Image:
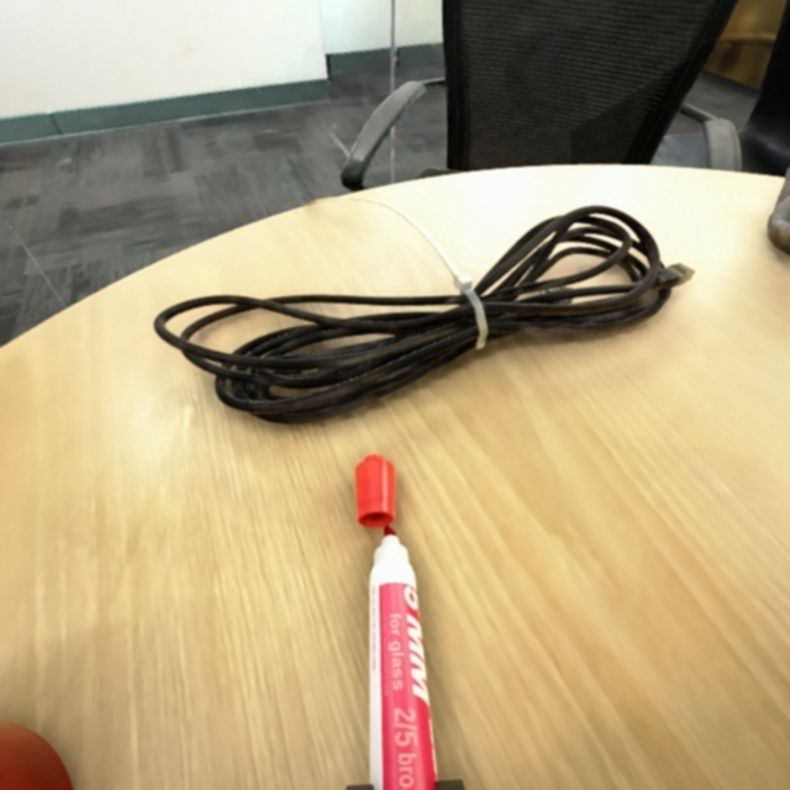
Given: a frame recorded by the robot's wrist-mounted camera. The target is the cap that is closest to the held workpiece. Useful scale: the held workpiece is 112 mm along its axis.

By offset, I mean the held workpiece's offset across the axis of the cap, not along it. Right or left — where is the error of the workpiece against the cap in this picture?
Right
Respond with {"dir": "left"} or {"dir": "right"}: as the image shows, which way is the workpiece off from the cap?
{"dir": "right"}
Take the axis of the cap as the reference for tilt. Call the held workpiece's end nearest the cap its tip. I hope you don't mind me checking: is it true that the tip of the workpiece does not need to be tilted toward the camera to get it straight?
No
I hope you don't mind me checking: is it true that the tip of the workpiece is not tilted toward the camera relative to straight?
Yes
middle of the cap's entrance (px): (375,520)
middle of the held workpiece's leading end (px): (387,527)
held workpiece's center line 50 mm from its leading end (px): (394,650)
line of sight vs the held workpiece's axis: 49°
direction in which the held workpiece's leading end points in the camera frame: [-0.05, -0.54, 0.84]
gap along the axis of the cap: 0.19 cm
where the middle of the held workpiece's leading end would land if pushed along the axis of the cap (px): (387,522)
